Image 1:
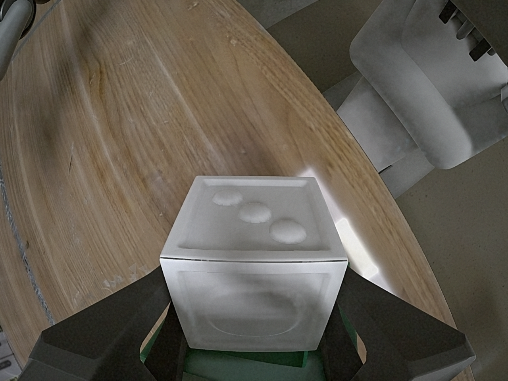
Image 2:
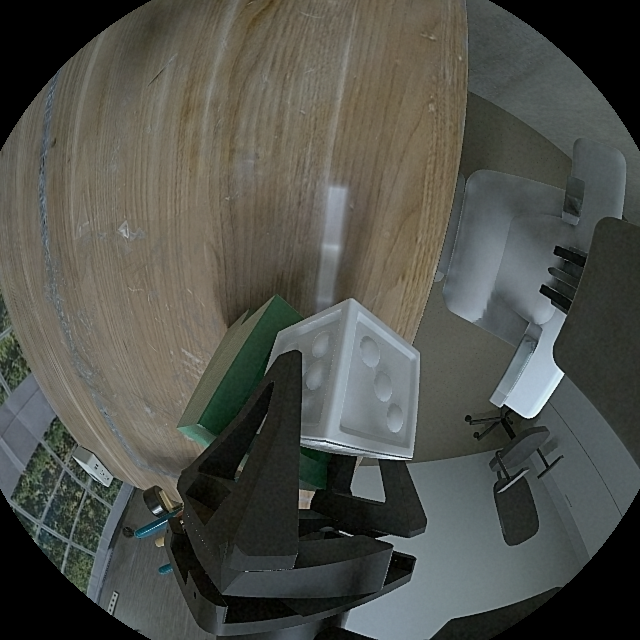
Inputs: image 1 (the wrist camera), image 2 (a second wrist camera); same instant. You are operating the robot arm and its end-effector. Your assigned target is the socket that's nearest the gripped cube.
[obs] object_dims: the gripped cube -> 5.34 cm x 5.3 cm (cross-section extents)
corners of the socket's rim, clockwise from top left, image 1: x=220, y=271, x=314, y=284, x=305, y=368, x=179, y=342
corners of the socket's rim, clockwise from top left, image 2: x=278, y=334, x=341, y=384, x=318, y=462, x=235, y=416
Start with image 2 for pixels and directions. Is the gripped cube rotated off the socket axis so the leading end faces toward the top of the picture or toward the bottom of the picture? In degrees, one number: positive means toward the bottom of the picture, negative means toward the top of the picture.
-7
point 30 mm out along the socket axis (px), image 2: x=335, y=386
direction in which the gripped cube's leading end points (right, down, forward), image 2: [-0.65, 0.28, 0.71]
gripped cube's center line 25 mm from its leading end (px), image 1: x=254, y=266
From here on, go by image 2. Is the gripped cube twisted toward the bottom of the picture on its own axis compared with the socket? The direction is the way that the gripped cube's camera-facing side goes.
yes
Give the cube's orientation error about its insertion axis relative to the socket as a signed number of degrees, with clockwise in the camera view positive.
-13°
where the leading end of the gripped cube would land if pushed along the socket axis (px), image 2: x=296, y=398
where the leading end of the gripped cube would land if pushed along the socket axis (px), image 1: x=254, y=312
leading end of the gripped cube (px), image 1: x=253, y=303
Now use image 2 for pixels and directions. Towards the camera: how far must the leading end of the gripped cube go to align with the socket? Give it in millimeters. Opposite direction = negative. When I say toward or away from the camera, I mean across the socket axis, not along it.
0
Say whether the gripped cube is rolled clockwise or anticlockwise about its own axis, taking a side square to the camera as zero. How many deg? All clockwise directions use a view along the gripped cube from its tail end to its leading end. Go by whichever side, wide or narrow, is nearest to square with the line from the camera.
23° clockwise
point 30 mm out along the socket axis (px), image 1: x=254, y=264
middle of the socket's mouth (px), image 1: x=255, y=312
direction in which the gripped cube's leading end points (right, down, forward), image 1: [-0.01, 0.88, 0.48]
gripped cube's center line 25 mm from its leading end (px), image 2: x=336, y=392
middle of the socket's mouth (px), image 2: x=297, y=398
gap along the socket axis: 7 mm
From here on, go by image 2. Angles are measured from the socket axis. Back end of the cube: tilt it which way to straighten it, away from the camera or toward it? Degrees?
Away from the camera, 4°
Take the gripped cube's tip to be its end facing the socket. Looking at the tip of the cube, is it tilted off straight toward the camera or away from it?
Away
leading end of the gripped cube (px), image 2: x=304, y=396
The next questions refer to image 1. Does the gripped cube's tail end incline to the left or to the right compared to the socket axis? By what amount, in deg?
1° right
